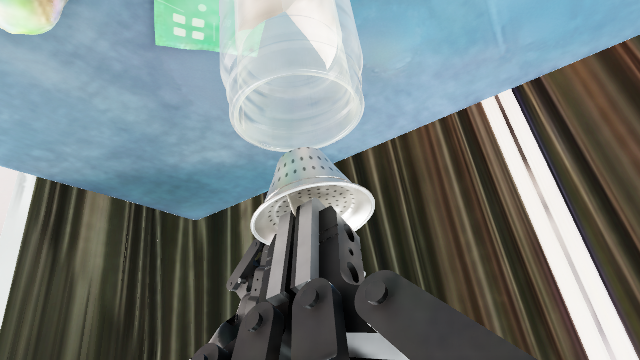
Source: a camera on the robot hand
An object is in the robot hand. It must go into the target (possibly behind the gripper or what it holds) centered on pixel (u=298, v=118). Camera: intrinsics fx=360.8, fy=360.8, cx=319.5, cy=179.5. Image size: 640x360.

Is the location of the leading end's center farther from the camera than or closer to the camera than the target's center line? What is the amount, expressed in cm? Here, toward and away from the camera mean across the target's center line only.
farther, 0.74 cm
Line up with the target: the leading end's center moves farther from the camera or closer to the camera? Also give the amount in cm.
closer, 0.74 cm
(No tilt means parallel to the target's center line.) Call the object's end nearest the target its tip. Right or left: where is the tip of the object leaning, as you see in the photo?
left
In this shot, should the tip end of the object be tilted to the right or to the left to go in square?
It should be tilted to the right.
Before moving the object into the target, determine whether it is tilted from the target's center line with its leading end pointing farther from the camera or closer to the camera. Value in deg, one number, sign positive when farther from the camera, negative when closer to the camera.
8.1
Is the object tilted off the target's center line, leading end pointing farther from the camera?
yes
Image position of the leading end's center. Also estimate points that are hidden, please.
(301, 162)
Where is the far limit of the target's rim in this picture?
(301, 149)
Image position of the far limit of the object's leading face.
(303, 177)
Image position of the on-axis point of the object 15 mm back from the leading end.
(308, 192)
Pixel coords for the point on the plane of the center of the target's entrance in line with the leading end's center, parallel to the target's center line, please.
(297, 128)
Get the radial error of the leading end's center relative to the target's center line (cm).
0.74 cm
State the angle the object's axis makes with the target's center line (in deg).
9.3°
